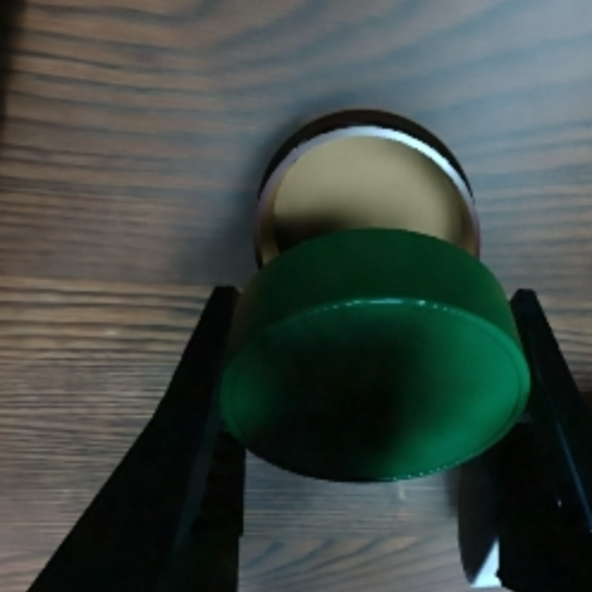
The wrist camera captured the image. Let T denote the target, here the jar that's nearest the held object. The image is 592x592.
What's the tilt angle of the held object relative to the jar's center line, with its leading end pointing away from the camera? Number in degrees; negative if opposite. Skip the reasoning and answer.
-20
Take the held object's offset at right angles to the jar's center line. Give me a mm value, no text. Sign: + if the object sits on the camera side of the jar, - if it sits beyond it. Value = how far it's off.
-19
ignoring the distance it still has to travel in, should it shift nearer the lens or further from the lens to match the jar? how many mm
nearer the lens, 19 mm
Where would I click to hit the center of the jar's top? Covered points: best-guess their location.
(371, 251)
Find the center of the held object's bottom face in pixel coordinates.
(378, 345)
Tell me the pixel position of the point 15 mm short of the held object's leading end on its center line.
(381, 393)
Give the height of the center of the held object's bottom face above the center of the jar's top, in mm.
18
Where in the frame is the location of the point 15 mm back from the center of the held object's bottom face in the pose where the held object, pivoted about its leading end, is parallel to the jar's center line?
(380, 376)
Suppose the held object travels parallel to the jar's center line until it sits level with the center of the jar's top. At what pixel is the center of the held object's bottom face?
(376, 316)
